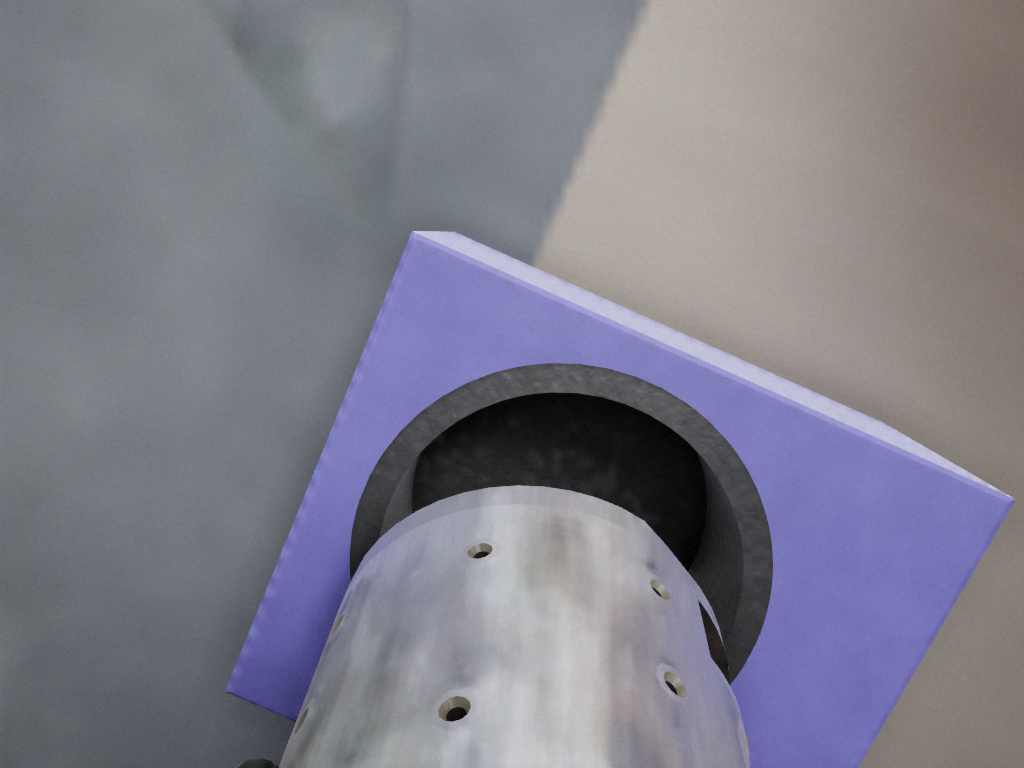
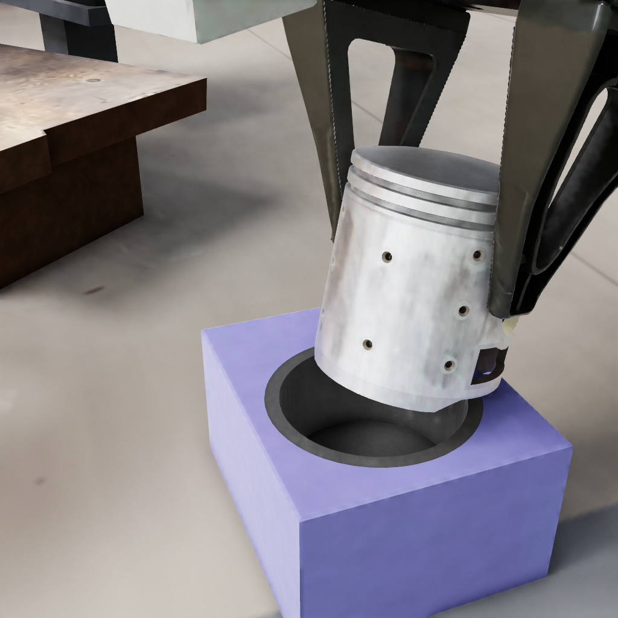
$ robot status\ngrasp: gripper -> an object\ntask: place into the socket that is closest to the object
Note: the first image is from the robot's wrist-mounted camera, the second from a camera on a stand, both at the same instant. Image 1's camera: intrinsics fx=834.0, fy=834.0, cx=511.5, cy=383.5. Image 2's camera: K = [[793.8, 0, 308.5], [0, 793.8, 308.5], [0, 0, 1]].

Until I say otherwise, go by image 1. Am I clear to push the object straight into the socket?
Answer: Not yet. Swing the object's back end 14° toward the camera, pivoting on its leading end. Move the object 4 mm right and 8 mm toward the camera. Then guide it straight in.
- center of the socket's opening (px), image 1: (558, 571)
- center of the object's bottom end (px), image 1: (527, 648)
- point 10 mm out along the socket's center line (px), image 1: (558, 600)
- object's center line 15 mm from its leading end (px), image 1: (521, 730)
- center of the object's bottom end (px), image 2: (404, 367)
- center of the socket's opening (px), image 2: (372, 395)
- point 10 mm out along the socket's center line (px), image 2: (374, 366)
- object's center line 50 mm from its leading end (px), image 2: (444, 200)
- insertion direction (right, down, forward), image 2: [0.00, 0.87, 0.49]
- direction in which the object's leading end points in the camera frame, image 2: [-0.17, 0.92, 0.34]
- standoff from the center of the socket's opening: 8 mm
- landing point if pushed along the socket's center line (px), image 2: (402, 389)
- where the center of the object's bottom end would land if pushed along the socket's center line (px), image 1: (528, 623)

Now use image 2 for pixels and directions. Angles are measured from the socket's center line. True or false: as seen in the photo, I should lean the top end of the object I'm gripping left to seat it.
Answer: True

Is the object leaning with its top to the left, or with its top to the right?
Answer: Top to the right

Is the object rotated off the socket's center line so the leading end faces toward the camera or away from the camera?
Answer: toward
